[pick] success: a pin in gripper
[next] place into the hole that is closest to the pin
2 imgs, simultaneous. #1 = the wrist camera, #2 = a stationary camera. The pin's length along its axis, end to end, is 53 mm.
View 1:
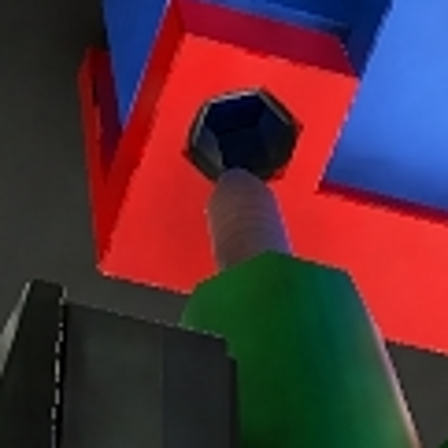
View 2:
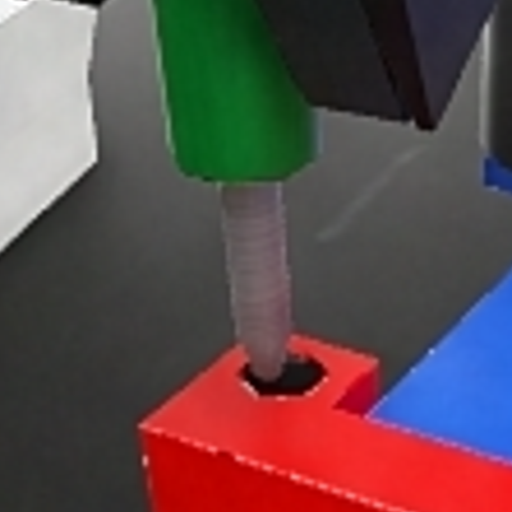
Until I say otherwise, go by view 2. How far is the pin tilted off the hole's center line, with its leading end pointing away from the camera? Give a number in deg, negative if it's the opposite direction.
-1
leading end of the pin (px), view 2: (268, 374)
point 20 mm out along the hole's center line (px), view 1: (280, 258)
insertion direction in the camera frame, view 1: [-0.08, -0.39, 0.92]
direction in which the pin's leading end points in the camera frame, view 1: [-0.06, -0.38, 0.92]
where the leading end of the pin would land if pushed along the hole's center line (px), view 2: (269, 387)
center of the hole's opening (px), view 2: (283, 373)
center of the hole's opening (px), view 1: (243, 139)
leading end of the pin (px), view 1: (235, 181)
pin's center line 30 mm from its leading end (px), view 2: (240, 95)
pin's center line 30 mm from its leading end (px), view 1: (284, 383)
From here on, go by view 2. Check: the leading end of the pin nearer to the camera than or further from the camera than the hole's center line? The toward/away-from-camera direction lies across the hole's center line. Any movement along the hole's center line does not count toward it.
nearer
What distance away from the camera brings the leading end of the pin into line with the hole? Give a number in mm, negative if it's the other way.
2.8
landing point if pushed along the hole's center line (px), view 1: (232, 172)
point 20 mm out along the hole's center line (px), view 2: (271, 202)
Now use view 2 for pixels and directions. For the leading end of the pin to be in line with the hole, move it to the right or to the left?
right
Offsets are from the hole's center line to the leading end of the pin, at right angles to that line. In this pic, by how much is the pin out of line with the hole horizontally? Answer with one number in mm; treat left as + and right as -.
+1.7 mm
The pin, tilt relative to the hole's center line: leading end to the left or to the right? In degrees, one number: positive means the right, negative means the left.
1
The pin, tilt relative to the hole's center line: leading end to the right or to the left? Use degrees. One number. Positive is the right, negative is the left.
1
